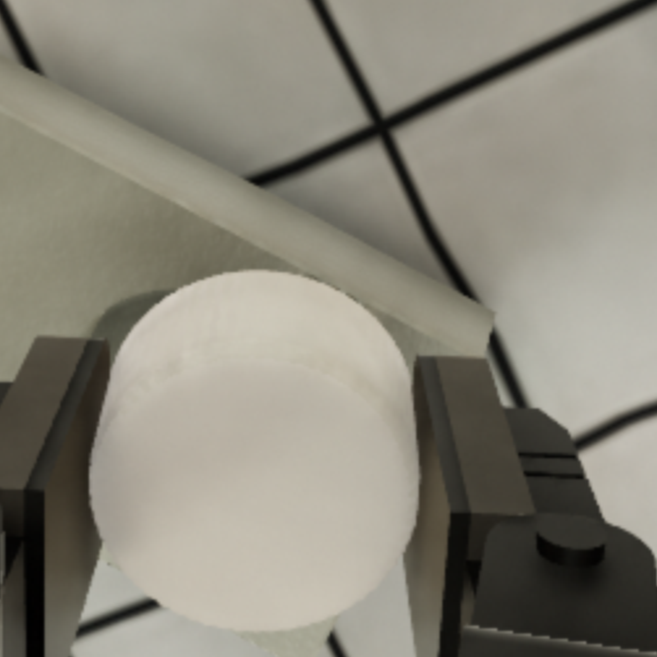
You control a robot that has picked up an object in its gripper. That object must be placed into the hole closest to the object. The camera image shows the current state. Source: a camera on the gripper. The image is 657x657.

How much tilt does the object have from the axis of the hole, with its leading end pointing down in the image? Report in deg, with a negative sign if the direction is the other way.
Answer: -6
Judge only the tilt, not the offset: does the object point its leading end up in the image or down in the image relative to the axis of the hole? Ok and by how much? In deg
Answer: Up, 6 degrees
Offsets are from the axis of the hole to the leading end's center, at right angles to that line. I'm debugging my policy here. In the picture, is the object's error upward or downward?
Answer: Upward
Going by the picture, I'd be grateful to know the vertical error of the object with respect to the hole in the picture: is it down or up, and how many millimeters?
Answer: Up, 12 mm
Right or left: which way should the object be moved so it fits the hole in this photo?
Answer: left
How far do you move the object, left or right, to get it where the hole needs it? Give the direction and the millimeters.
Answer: 16 mm left
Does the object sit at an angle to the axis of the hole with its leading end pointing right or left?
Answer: Left
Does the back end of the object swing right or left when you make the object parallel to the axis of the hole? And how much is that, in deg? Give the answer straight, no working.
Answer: Left, 11 degrees
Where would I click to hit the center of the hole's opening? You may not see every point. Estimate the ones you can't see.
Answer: [183, 416]
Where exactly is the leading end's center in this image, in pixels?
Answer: [259, 412]
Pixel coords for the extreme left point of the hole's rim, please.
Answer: [58, 405]
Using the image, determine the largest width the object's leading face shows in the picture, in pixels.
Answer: 309 px
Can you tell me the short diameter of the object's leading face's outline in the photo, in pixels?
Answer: 274 px
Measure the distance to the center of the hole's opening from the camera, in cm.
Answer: 19.6 cm
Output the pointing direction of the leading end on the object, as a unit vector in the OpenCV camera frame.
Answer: [0.04, -0.37, 0.93]
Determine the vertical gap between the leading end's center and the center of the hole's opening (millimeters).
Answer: 28 mm
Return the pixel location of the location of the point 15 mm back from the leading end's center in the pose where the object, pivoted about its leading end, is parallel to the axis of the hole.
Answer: [224, 470]
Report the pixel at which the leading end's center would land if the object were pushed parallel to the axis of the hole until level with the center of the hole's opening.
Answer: [312, 329]
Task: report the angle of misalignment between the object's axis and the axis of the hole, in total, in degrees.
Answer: 12 degrees
